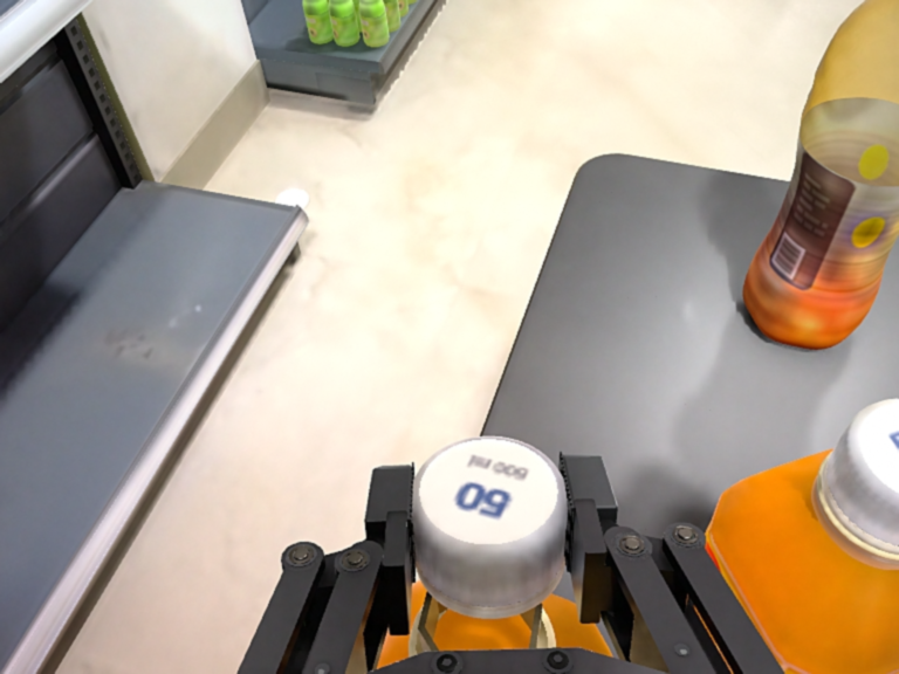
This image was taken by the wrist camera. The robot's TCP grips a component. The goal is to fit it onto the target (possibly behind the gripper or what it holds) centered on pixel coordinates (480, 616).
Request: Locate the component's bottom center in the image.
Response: (489,553)
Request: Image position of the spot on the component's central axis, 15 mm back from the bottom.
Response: (488,507)
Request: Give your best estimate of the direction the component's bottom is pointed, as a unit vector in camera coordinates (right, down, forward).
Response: [0.04, 0.79, 0.61]
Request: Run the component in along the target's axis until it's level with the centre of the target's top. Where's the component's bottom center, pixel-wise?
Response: (489,560)
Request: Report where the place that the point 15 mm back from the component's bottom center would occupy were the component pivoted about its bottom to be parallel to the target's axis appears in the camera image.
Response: (489,521)
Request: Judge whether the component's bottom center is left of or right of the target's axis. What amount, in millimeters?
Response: 2.5 mm right
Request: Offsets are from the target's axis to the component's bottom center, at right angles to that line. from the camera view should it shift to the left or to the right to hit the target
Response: to the left
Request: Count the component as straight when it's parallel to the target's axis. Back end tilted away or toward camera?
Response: away
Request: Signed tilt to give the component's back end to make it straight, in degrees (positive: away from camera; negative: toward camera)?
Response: -13°
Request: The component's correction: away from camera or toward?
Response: Toward the camera.
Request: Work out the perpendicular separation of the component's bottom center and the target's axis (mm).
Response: 12.4
